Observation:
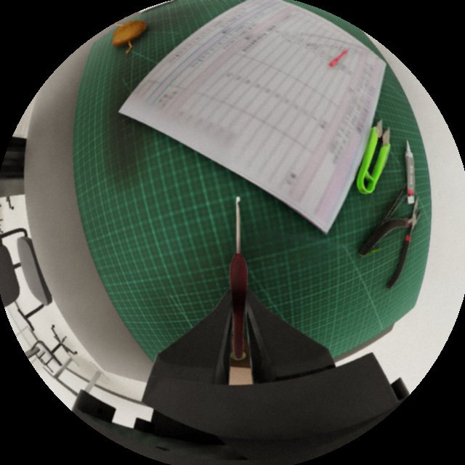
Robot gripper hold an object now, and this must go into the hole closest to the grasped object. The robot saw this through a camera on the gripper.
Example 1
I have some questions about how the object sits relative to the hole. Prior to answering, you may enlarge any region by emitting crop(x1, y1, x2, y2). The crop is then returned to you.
crop(180, 300, 280, 400)
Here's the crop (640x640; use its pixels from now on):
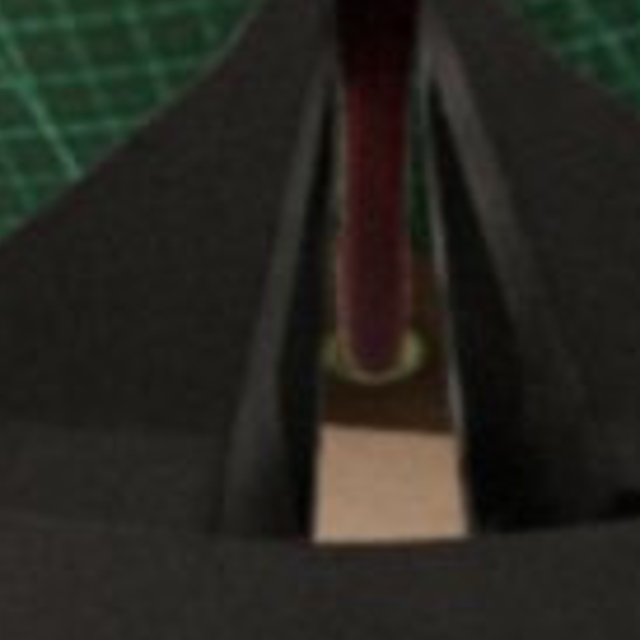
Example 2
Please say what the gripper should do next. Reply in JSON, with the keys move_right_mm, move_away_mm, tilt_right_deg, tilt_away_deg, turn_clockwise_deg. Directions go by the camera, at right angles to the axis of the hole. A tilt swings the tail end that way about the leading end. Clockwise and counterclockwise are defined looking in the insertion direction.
{"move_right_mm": -0.1, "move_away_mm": 5.4, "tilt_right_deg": 0, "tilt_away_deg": -3, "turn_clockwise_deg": 0}
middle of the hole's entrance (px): [374, 351]
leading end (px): [374, 369]
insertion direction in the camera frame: [0.01, 0.98, 0.21]
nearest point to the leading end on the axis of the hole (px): [374, 341]
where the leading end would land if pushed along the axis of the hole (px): [373, 379]
